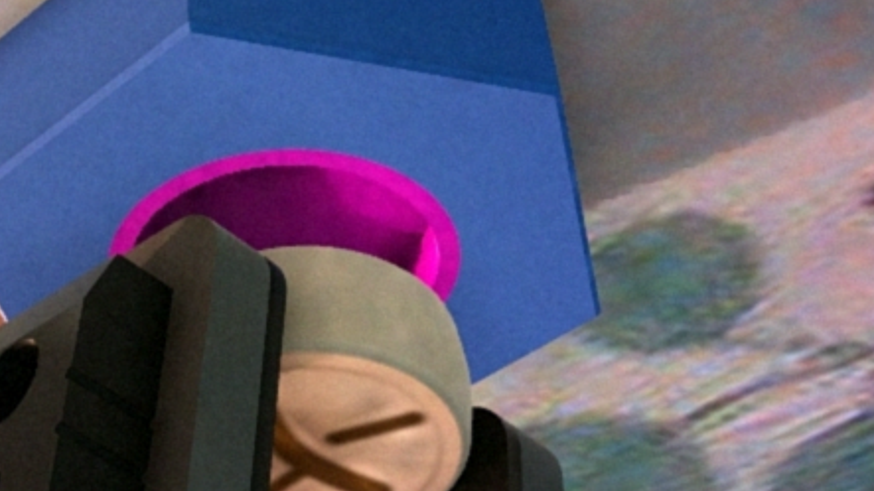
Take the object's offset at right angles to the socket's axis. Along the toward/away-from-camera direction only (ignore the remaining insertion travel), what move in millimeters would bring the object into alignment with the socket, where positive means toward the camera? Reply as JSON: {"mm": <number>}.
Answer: {"mm": -6.2}
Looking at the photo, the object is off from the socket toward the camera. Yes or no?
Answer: Yes
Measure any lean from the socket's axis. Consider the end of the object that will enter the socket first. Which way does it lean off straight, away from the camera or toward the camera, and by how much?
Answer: Away from the camera, 4°
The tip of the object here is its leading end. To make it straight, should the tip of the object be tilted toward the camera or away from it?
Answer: The tip should be tilted 4° toward the camera.
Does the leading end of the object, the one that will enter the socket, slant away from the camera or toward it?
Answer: away
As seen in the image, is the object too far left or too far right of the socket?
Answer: Too far right
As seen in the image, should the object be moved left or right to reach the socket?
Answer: Left
